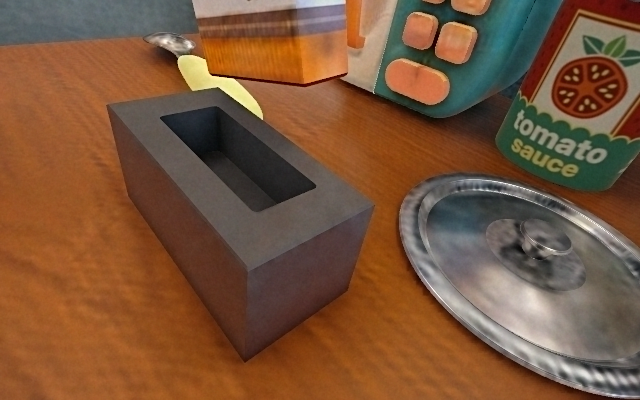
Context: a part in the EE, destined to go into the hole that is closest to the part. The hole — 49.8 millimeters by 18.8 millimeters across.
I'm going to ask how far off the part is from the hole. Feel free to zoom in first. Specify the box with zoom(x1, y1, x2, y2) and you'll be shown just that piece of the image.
zoom(90, 0, 440, 350)
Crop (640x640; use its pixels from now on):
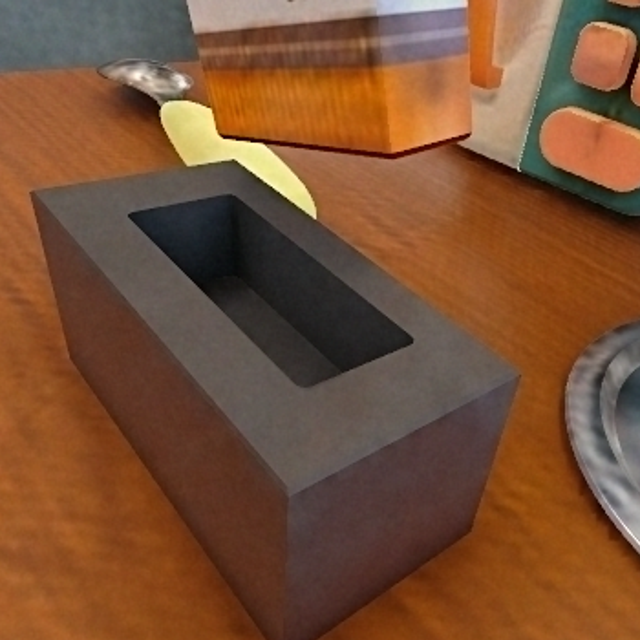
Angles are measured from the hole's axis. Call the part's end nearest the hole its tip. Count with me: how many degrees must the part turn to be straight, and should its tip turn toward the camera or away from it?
12 degrees, away from the camera.
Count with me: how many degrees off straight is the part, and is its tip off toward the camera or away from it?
12 degrees, toward the camera.
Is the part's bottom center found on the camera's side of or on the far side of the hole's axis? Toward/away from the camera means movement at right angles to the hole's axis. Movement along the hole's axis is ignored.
far side
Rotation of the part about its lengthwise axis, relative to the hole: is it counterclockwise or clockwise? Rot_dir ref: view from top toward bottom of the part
counterclockwise
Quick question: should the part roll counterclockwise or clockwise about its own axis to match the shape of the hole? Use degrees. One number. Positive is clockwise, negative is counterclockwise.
+2
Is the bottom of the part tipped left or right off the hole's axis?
right
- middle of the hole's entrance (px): (260, 272)
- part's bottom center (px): (333, 139)
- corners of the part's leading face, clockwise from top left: (215, 140), (293, 124), (476, 139), (392, 162)
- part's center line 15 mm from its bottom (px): (318, 37)
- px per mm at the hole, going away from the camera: 3.6
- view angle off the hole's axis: 58°
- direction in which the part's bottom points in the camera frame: [0.08, 0.87, 0.48]
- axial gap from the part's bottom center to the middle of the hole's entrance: 12.5 mm
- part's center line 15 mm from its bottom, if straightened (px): (339, 41)
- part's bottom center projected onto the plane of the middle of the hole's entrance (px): (328, 210)
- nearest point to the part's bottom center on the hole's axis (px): (259, 192)
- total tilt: 17°
